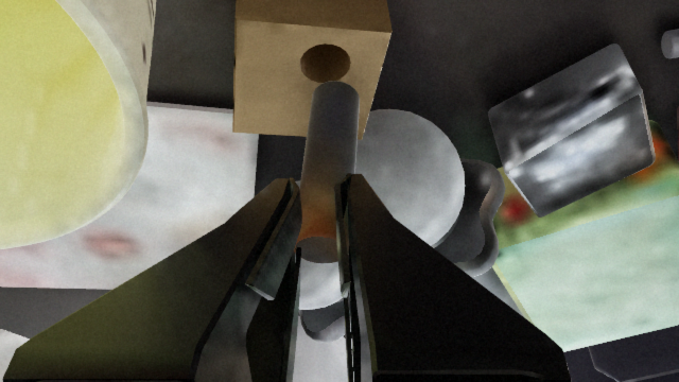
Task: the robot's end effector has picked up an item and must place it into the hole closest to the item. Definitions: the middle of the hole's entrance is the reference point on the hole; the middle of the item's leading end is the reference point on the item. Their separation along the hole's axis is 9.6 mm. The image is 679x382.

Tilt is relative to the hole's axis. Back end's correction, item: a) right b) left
a

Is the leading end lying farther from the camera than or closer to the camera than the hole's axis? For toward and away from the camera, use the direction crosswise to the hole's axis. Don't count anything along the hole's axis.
farther

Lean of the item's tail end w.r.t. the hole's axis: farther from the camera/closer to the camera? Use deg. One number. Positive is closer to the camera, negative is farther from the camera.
1

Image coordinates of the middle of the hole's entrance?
(325, 64)

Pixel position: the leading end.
(335, 97)

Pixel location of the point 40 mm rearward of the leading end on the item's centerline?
(323, 221)

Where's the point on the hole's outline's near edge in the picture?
(323, 43)

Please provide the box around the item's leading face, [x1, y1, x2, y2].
[312, 79, 359, 114]

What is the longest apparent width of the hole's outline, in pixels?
51 px

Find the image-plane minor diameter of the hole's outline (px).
39 px

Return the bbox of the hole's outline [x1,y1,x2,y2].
[299, 43, 350, 82]

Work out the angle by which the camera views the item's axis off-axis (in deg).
44°

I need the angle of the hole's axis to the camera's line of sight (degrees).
42°

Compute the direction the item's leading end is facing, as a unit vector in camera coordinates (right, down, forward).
[0.07, -0.80, 0.60]

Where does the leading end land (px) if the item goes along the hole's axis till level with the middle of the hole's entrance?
(333, 72)

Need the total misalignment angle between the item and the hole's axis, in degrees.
7°
